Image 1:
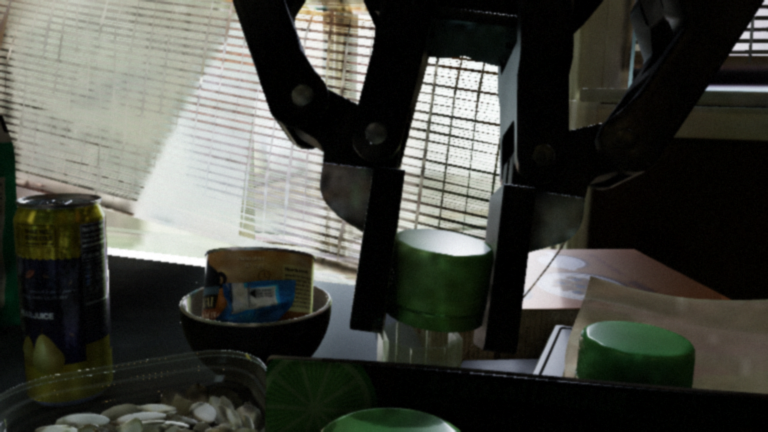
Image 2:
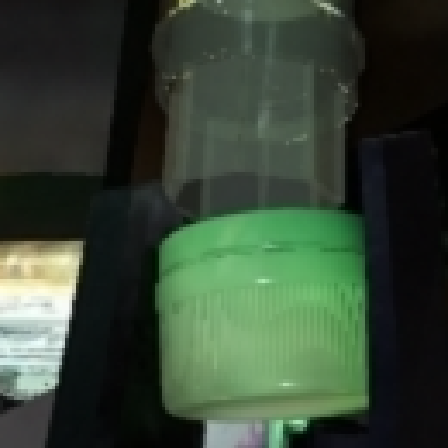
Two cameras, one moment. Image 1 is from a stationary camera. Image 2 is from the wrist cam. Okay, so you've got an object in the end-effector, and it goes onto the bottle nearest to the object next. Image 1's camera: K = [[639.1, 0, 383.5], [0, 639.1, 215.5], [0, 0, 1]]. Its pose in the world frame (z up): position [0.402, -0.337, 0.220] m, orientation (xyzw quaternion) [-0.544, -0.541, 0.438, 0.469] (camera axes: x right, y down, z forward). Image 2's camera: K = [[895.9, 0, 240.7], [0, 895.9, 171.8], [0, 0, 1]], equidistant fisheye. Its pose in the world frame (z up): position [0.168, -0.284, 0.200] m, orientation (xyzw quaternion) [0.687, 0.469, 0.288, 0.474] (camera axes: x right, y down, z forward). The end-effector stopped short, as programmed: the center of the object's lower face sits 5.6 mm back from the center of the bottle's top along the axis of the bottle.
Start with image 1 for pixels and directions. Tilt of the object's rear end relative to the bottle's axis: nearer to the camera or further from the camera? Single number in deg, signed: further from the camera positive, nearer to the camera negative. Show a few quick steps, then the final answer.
Leading end at [433, 311]
10 mm back along its center line: [439, 272]
If it were straight, that would be at [435, 271]
The difference has a component of 0.4 px nearer to the camera
At about 1.09 px/mm, that's 0.4 / 1.09 = 0.4 mm
Its rear end leans asin(0.4 / 10) = 2° that way, so its leading end points further from the camera
Final answer: -2
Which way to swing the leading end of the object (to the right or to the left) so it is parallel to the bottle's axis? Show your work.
Leading end at [433, 311]
10 mm back along its center line: [439, 272]
If it were straight, that would be at [435, 271]
The difference has a component of 3.9 px to the right
At about 4.19 px/mm, that's 3.9 / 4.19 = 0.9 mm
Its rear end leans asin(0.9 / 10) = 5° that way, so its leading end points to the left
Final answer: right
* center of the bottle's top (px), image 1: [419, 334]
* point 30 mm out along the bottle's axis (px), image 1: [424, 212]
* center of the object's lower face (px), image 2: [273, 246]
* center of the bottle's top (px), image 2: [251, 203]
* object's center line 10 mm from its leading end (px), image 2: [279, 336]
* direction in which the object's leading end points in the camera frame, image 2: [-0.05, -0.93, 0.37]
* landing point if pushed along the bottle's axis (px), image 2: [275, 198]
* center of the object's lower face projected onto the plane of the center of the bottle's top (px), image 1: [432, 333]
